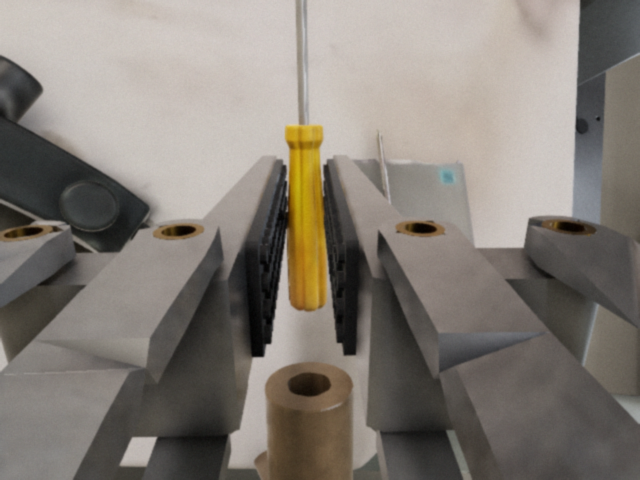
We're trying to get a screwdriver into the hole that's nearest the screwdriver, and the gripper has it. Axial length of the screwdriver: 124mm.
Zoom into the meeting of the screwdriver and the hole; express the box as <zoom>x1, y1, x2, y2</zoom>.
<zoom>140, 160, 410, 430</zoom>
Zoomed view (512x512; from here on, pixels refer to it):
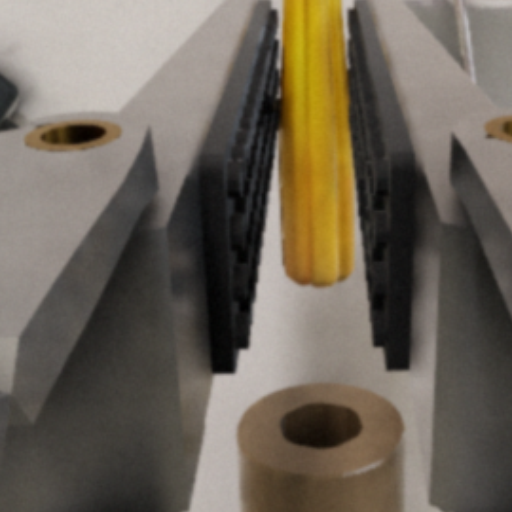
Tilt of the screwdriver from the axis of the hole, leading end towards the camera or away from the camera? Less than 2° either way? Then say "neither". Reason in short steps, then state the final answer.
Leading end at (318, 276)
30 mm back along its center line: (314, 110)
If it were straight, that would be at (315, 106)
The difference has a component of 3.1 px towards the camera
At about 1.14 px/mm, that's 3.1 / 1.14 = 2.7 mm
Its rear end leans asin(2.7 / 30) = 5° that way, so its leading end points away from the camera
Final answer: Away
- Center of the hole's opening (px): (320, 424)
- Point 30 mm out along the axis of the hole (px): (318, 270)
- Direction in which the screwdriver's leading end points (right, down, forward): [0.01, 0.95, 0.32]
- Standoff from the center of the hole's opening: 28.8 mm
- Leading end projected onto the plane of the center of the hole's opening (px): (321, 423)
